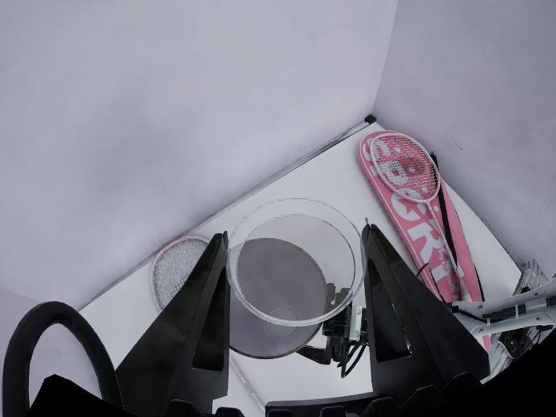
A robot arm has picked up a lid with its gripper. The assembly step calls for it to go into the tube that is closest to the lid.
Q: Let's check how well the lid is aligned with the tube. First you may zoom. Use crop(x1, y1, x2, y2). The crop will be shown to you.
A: crop(150, 140, 420, 410)
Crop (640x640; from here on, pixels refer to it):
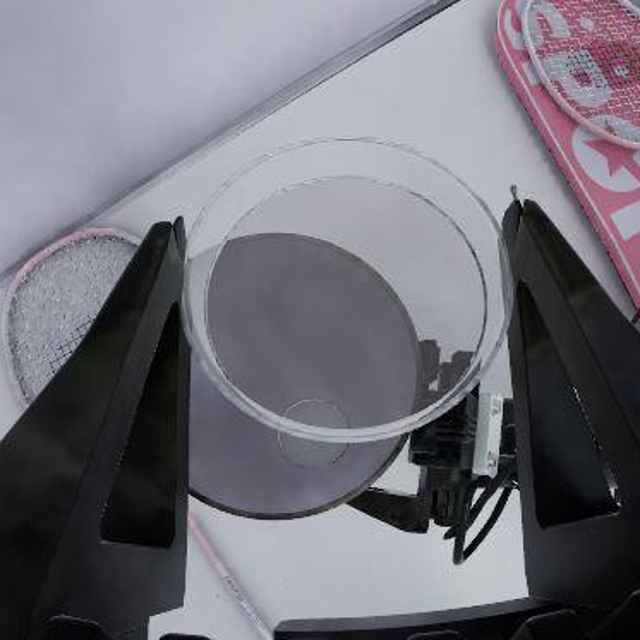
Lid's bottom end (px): (345, 296)
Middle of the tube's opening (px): (271, 371)
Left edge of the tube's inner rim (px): (132, 366)
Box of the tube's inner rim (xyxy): [133, 238, 416, 513]
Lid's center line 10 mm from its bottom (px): (345, 277)
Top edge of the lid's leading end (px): (341, 176)
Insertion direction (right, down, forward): [0.04, 0.49, 0.87]
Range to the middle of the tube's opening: 12.5 cm
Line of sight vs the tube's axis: 10 degrees
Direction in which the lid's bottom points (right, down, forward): [0.06, 0.58, 0.81]
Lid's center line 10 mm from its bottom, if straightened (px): (346, 282)
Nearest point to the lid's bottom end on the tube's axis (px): (268, 367)
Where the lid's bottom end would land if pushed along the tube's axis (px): (345, 301)
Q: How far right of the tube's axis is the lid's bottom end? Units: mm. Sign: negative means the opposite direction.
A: 16.1
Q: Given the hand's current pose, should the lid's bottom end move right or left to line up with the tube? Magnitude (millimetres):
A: Left, 16.1 mm
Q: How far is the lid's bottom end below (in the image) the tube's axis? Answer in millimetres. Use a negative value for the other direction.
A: -15.4
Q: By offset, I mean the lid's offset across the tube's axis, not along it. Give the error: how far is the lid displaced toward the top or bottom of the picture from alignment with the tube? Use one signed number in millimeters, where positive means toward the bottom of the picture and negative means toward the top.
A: -15.4 mm
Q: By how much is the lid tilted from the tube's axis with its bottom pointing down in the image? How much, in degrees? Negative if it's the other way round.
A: 6
